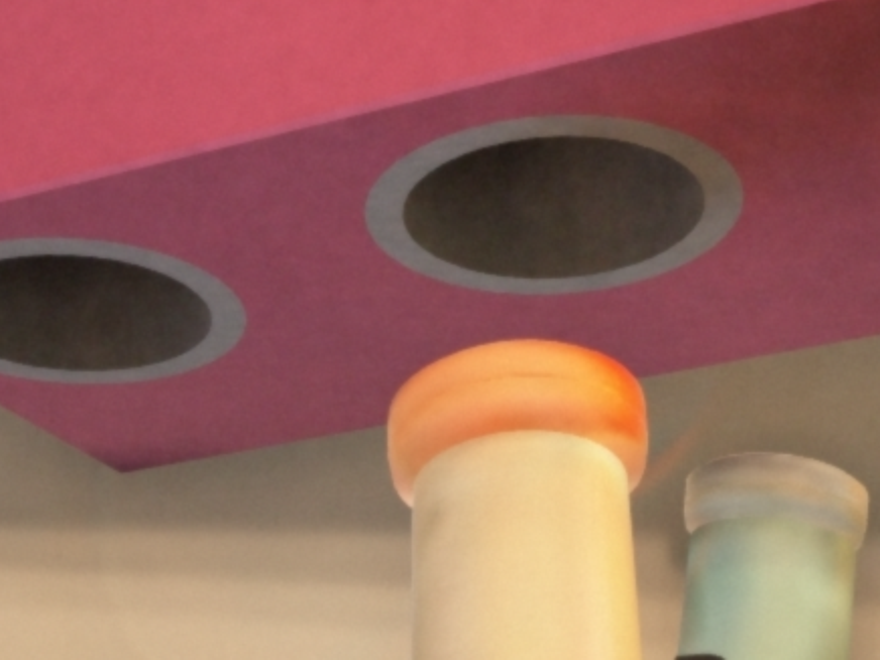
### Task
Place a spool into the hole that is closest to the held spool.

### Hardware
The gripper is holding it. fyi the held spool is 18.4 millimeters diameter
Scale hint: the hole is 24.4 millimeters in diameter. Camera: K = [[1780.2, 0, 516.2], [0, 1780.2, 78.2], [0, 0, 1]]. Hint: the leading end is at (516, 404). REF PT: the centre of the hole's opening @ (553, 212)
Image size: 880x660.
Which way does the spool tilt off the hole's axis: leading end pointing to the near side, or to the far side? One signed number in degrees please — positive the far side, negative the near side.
12
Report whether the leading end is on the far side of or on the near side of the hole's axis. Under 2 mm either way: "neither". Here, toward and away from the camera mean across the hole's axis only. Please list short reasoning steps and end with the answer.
Leading end at (516, 404), hole at (553, 212)
Gap along the axis ≈ 18.8 mm
Pushed straight in, it lands at (509, 175)
Its miss has a component of 38.5 px to the near side
Scale that way ≈ 6.11 px/mm
Offset = 38.5 / 6.11 = 6.3 mm
Final answer: near side
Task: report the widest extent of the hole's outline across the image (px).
302
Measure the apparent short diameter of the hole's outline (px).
142
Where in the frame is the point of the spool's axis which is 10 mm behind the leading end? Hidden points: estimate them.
(520, 529)
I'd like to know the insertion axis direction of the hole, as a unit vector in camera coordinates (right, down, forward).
[-0.03, -0.84, 0.54]
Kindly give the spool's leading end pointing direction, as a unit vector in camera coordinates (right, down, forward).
[-0.03, -0.72, 0.69]
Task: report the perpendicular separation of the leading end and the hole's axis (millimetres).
7.1
